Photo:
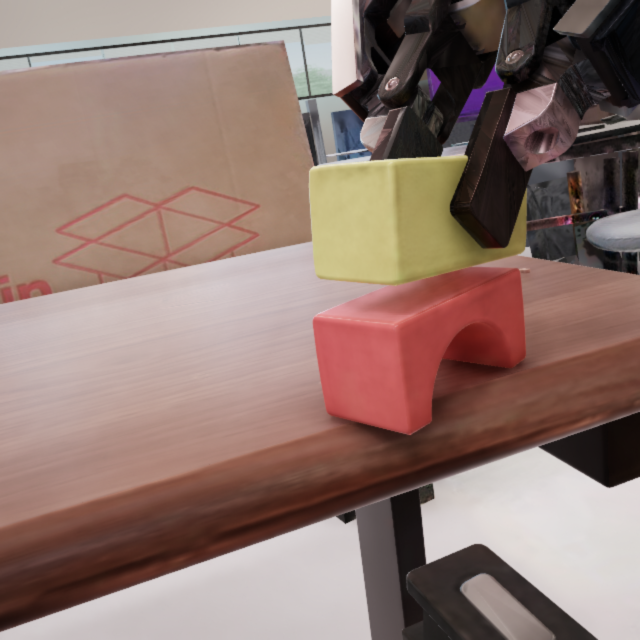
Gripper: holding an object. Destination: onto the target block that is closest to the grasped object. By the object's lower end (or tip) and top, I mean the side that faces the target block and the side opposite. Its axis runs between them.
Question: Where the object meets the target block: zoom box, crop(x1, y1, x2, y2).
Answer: crop(190, 60, 570, 440)
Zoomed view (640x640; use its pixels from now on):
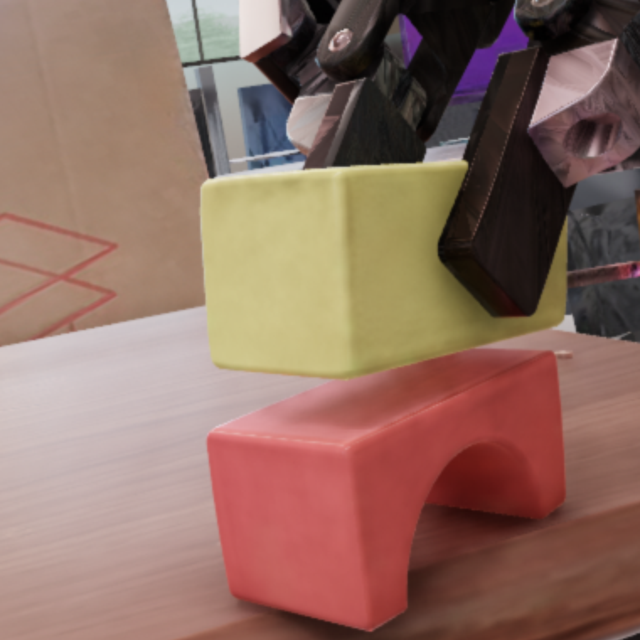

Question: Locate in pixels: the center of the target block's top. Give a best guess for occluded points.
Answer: [389, 386]

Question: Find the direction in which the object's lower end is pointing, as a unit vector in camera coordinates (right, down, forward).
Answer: [0.07, 0.97, 0.21]

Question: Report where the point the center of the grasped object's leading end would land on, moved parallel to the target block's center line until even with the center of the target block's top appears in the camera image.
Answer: [400, 382]

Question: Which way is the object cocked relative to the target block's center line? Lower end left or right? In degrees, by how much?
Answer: left, 4 deg

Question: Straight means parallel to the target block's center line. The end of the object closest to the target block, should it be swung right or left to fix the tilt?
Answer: It should be swung right.

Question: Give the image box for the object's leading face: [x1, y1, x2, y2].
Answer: [205, 320, 569, 382]

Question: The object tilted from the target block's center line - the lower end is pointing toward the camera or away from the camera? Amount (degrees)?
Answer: toward, 3 deg

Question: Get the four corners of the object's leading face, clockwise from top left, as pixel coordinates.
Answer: [205, 369], [432, 320], [569, 325], [348, 382]

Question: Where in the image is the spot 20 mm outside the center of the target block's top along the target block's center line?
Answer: [376, 266]

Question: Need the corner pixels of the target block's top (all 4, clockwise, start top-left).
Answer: [200, 430], [418, 343], [560, 347], [350, 446]

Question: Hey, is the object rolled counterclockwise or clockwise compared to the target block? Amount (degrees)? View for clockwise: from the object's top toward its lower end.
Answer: clockwise, 2 deg

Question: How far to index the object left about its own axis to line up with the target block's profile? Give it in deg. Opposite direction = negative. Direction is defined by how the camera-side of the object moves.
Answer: -2

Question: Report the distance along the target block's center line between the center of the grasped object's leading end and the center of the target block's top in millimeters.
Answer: 6 mm

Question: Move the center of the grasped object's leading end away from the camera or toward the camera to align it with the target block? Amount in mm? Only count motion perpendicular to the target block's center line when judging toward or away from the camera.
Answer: toward, 2 mm

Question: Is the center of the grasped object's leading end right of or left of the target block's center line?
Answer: right

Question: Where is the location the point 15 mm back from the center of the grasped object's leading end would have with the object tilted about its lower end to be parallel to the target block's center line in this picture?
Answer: [387, 256]

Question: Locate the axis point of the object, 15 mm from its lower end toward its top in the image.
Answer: [393, 255]

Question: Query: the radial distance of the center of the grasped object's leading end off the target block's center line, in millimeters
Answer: 3 mm
